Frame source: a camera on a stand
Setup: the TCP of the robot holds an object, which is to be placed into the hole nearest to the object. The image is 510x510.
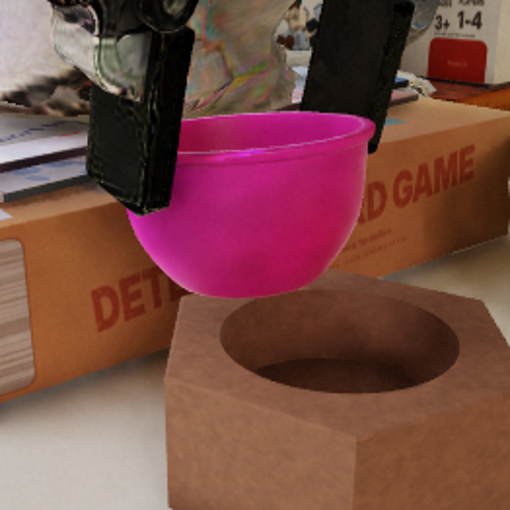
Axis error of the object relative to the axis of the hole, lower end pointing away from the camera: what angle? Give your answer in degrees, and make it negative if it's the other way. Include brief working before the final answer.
If it were straight, the object would be seen about 68° from end-on
It's seen about 72° from end-on
Its top leans 72 - 68 = 4° away from the camera, so its lower end points towards the camera
Final answer: -4
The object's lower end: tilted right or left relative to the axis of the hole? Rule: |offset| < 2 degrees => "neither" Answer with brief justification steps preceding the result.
Lower end at (247, 276)
30 mm back along its center line: (240, 150)
If it were straight, that would be at (248, 152)
The difference has a component of 8.7 px left
At about 4.44 px/mm, that's 8.7 / 4.44 = 2.0 mm
Its top leans asin(2.0 / 30) = 4° that way, so its lower end points right
Final answer: Right
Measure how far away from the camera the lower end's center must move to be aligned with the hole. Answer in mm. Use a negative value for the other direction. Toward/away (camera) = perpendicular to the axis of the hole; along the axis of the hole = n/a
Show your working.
Lower end at (247, 276), hole at (336, 335)
Gap along the axis ≈ 14.2 mm
Pushed straight in, it lands at (247, 330)
Its miss has a component of 1.3 px away from the camera
Scale that way ≈ 1.81 px/mm
Offset = 1.3 / 1.81 = 0.7 mm
Final answer: -0.7
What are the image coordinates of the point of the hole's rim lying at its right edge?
(458, 339)
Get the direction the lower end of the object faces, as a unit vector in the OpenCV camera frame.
[0.08, 0.96, 0.28]
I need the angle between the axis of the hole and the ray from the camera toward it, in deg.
64 degrees
